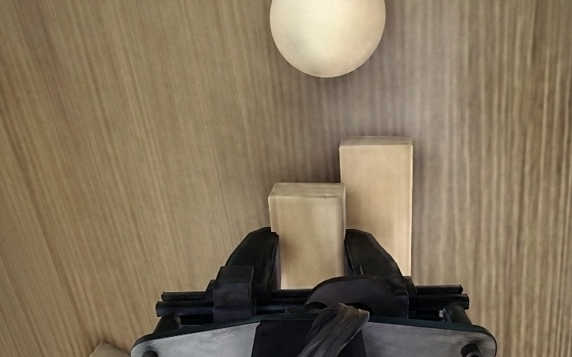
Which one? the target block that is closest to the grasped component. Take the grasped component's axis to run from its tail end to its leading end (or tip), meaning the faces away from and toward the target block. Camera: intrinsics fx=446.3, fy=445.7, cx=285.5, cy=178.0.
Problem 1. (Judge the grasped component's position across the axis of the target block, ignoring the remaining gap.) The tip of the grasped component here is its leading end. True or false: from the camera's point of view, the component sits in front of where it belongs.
False
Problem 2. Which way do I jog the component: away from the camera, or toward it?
toward
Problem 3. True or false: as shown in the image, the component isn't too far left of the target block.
False
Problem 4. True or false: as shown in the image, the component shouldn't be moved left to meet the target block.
True
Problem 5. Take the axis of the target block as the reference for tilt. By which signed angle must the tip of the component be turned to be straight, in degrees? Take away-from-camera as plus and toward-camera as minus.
+1.7°
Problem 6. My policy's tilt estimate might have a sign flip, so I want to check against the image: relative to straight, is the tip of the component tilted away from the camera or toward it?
The tip is tilted toward the camera.
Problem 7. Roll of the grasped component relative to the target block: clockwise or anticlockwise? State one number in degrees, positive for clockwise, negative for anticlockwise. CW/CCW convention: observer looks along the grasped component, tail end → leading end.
0.9
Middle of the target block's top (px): [376, 243]
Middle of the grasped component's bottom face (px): [313, 244]
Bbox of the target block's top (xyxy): [338, 143, 413, 329]
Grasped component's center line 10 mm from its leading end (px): [310, 257]
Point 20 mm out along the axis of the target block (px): [376, 268]
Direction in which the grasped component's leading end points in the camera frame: [0.18, -0.39, 0.90]
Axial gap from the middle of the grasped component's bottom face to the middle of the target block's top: 6 mm
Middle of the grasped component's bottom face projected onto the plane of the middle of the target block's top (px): [314, 238]
